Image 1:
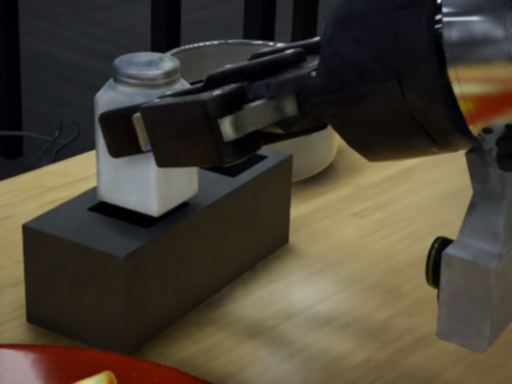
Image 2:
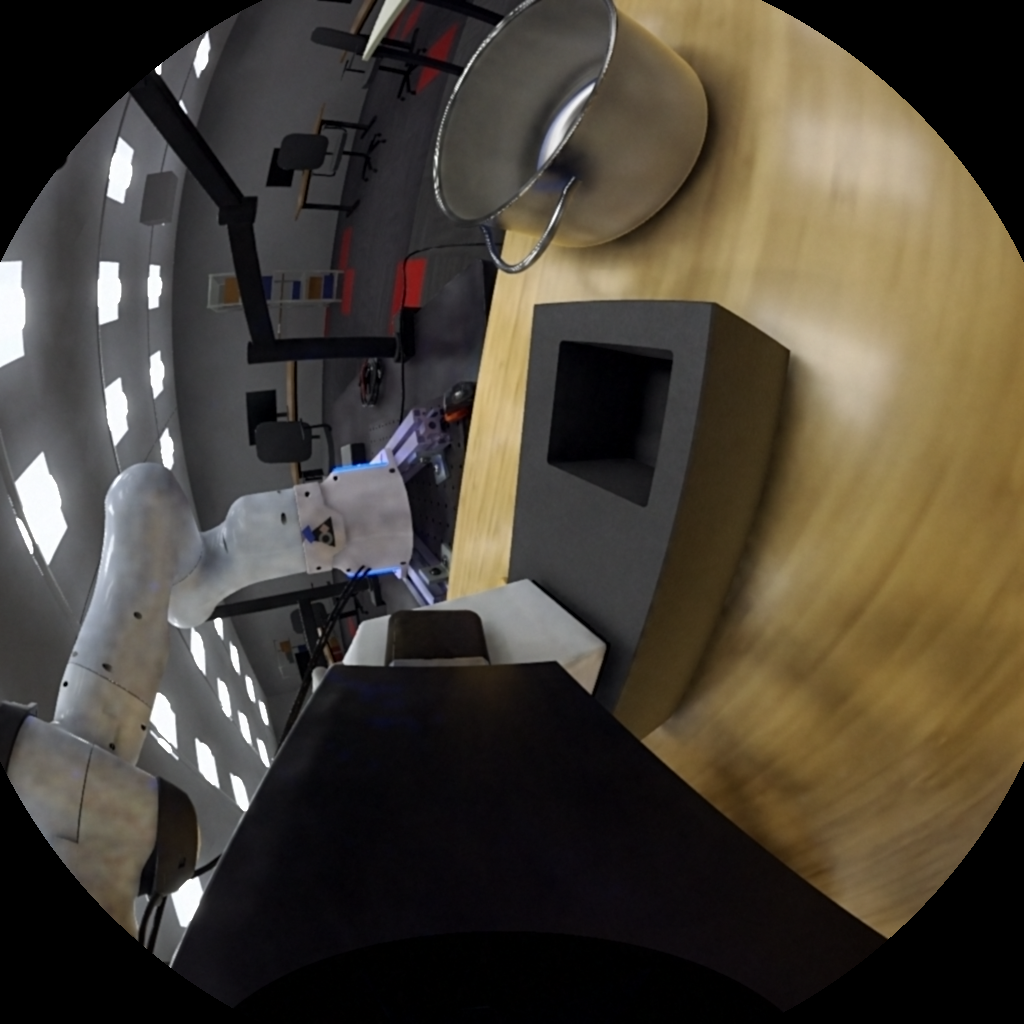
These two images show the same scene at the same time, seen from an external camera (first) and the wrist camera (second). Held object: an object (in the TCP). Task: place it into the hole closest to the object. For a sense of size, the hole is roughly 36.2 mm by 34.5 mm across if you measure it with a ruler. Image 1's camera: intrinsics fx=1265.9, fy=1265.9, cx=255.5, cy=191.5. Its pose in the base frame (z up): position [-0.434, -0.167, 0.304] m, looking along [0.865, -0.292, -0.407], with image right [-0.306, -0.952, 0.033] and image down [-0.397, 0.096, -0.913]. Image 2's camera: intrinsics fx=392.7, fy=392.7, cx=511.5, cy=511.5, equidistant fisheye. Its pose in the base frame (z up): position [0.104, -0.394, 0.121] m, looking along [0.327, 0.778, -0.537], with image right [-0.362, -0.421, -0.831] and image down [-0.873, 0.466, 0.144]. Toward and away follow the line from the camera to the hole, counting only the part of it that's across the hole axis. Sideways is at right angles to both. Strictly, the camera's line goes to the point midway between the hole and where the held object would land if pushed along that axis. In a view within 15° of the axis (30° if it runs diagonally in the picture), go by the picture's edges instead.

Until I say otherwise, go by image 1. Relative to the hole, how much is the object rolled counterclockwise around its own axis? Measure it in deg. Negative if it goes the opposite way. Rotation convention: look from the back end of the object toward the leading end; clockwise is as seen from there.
-0.2
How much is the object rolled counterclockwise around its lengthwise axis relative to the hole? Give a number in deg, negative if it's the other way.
-0.2
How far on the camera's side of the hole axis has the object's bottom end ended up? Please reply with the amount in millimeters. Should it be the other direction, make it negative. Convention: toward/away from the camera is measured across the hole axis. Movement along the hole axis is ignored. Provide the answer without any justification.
-1
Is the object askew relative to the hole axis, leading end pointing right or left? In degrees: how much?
Right, 0.3°
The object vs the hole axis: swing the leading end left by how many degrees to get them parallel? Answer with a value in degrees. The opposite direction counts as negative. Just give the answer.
0.3
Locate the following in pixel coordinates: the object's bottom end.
[147, 196]
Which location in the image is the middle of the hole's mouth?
[138, 206]
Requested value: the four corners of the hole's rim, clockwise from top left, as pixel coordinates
[85, 209], [129, 185], [190, 203], [147, 229]
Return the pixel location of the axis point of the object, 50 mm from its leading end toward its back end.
[146, 96]
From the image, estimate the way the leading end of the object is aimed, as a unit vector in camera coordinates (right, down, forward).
[-0.03, 0.91, 0.41]
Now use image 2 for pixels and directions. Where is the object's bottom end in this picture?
[555, 652]
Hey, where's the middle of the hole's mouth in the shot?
[559, 651]
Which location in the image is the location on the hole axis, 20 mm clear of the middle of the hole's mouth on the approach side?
[505, 673]
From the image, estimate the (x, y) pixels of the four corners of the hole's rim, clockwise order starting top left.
[531, 578], [611, 642], [585, 721], [521, 656]
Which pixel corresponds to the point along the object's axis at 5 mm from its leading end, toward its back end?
[541, 658]
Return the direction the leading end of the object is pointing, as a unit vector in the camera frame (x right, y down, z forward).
[0.84, -0.14, 0.53]
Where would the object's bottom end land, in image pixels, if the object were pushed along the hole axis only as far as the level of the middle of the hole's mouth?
[566, 647]
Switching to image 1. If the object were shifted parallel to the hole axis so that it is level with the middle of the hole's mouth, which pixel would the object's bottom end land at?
[147, 205]
